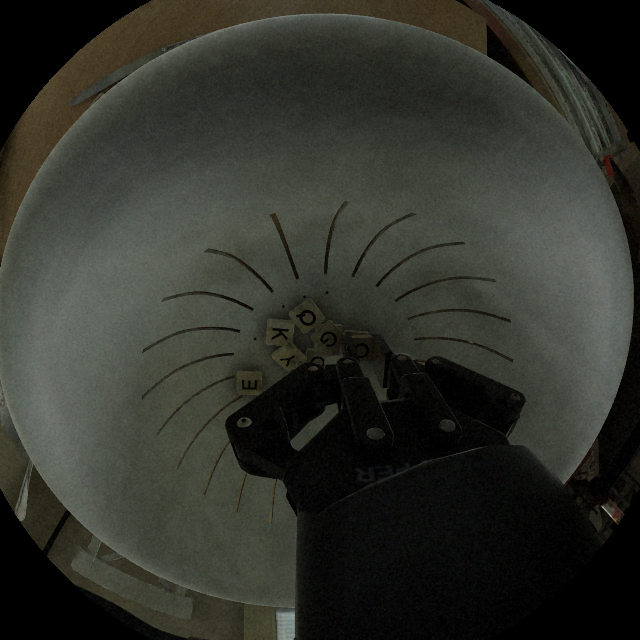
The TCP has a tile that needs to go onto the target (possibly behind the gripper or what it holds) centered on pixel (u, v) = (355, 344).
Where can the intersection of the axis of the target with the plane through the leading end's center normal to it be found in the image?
[357, 348]

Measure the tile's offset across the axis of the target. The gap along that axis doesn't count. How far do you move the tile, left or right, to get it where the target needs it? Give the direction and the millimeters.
1 mm left

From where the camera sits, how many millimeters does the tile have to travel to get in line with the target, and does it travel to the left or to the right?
1 mm, to the left

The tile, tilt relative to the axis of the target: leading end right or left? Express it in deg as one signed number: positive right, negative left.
4

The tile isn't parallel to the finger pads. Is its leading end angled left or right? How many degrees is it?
Unclear from this view: somewhere between 31° left and 5° right. I'd look again from closer, or from another side.

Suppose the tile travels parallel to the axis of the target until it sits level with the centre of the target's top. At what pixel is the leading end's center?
[357, 343]

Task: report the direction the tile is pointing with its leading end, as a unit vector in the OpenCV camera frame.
[-0.02, -0.33, 0.94]

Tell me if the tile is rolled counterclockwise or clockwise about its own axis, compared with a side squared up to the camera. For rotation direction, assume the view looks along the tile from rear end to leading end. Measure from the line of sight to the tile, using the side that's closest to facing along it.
clockwise

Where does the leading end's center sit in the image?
[359, 347]

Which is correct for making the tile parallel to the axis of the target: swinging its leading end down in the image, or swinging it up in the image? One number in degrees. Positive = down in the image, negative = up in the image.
2

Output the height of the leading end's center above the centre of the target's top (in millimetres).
7 mm

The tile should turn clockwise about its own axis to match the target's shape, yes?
yes

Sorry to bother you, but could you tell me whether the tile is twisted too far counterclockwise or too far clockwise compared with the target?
Counterclockwise

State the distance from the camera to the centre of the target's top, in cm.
18.3 cm

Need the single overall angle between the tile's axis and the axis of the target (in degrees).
5°
